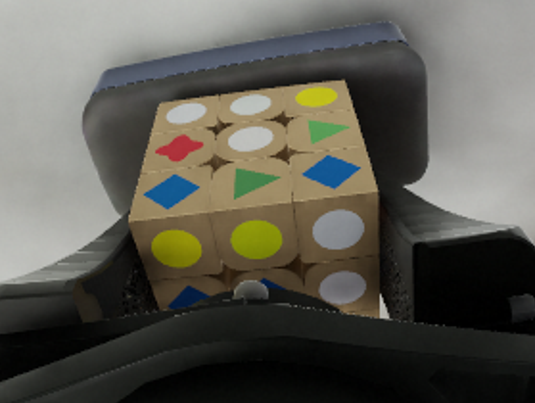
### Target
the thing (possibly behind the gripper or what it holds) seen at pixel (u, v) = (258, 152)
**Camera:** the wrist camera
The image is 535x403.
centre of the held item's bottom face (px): (263, 168)
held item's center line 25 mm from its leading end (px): (264, 217)
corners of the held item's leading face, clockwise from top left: (158, 102), (344, 79), (354, 225), (195, 242)
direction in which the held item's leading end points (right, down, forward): [-0.05, -0.57, 0.82]
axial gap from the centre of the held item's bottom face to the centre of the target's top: 0.56 cm
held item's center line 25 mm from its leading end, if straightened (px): (265, 222)
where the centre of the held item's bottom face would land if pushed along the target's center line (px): (262, 157)
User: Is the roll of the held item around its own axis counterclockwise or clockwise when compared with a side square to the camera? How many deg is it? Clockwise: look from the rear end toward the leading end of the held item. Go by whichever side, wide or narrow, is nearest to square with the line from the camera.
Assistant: 7° counterclockwise
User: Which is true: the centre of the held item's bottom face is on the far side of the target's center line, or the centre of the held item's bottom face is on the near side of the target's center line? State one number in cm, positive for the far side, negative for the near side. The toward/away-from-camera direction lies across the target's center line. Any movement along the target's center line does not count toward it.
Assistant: 0.21
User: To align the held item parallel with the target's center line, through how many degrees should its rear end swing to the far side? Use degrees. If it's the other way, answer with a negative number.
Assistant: 5
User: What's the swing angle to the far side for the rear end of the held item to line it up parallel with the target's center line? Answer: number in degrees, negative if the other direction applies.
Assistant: 5
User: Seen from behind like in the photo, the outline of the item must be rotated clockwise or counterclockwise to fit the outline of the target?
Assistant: counterclockwise
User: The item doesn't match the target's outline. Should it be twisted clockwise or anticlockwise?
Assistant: anticlockwise
